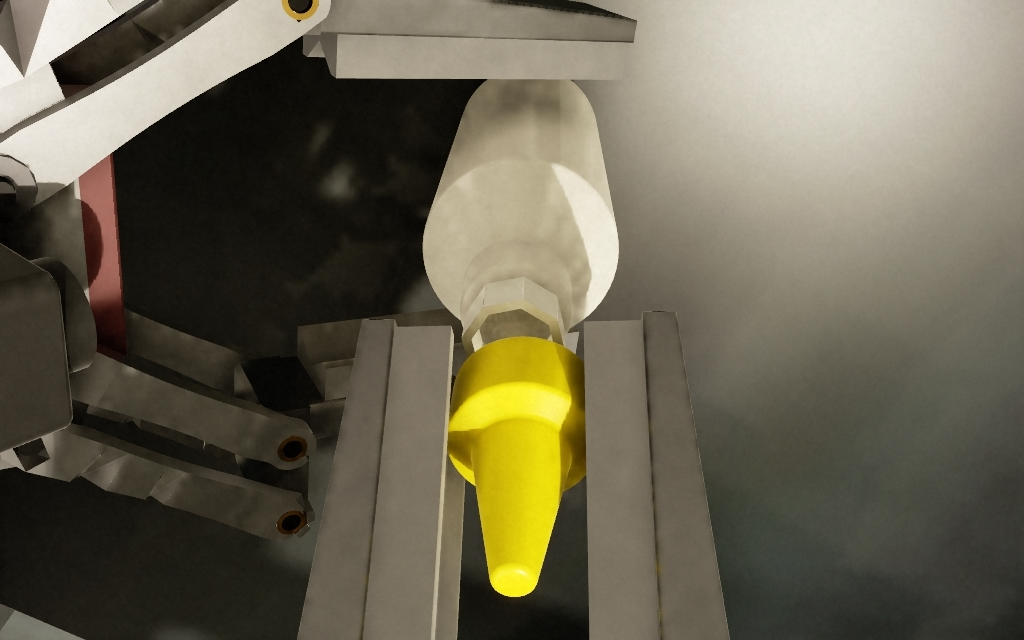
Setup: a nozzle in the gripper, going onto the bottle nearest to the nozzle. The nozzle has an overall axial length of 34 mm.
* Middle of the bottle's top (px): (513,346)
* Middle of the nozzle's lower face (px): (525,392)
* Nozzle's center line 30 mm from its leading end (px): (515,556)
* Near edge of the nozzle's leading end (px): (528,333)
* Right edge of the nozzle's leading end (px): (596,396)
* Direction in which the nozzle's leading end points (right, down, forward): [0.05, -0.55, 0.83]
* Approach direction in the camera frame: [0.03, -0.45, 0.89]
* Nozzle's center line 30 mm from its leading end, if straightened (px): (519,532)
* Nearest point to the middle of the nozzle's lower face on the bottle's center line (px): (511,377)
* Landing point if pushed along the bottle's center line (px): (526,360)
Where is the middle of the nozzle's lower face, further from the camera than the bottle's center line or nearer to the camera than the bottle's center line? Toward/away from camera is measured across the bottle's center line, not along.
Further
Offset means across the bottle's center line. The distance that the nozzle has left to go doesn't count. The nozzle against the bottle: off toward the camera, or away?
away
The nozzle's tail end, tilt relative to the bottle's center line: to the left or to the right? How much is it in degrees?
Left, 1°
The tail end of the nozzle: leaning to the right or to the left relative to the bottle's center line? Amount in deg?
Left, 1°
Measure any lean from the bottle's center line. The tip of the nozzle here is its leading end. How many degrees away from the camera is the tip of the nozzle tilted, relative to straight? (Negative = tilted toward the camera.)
-7°
